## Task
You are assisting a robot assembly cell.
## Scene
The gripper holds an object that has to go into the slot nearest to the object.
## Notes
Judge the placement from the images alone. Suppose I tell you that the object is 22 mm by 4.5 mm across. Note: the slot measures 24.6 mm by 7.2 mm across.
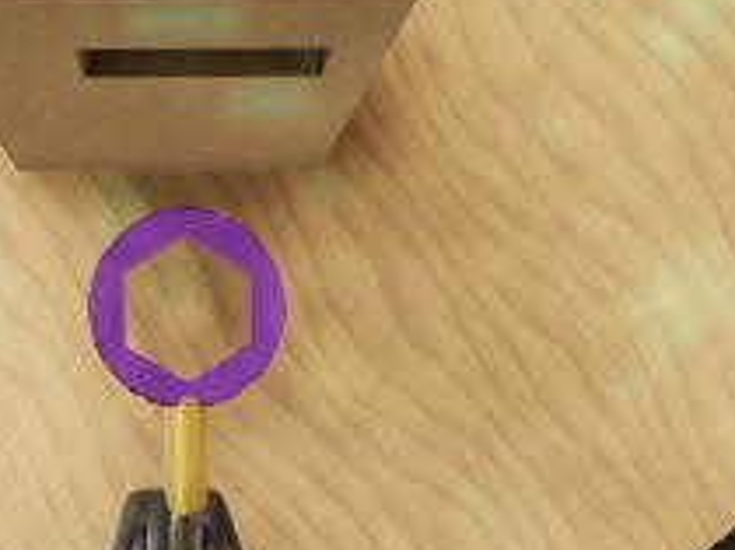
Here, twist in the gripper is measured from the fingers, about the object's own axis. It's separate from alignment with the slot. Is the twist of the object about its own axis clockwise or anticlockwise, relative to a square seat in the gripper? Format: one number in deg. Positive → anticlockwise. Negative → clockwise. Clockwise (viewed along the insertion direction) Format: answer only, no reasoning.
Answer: -7
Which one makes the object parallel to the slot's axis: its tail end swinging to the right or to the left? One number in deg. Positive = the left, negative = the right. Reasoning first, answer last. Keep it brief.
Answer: Leading end at [185, 211]
30 mm back along its center line: [185, 479]
If it were straight, that would be at [183, 478]
The difference has a component of 2.1 px to the right
At about 8.75 px/mm, that's 2.1 / 8.75 = 0.2 mm
Its tail end leans asin(0.2 / 30) = 0° that way
=> 0
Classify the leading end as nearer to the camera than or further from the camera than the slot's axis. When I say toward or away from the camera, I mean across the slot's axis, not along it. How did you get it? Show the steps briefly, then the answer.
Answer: Leading end at [185, 211], slot at [202, 63]
Gap along the axis ≈ 12.6 mm
Pushed straight in, it lands at [186, 96]
Its miss has a component of 32.8 px further from the camera
Scale that way ≈ 3.59 px/mm
Offset = 32.8 / 3.59 = 9.1 mm
=> further
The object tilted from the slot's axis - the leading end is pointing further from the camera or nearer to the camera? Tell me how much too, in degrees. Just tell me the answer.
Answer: further, 1°
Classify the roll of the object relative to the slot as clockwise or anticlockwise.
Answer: clockwise
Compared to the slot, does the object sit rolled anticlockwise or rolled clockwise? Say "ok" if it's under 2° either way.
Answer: clockwise
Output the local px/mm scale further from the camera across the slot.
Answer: 4.0
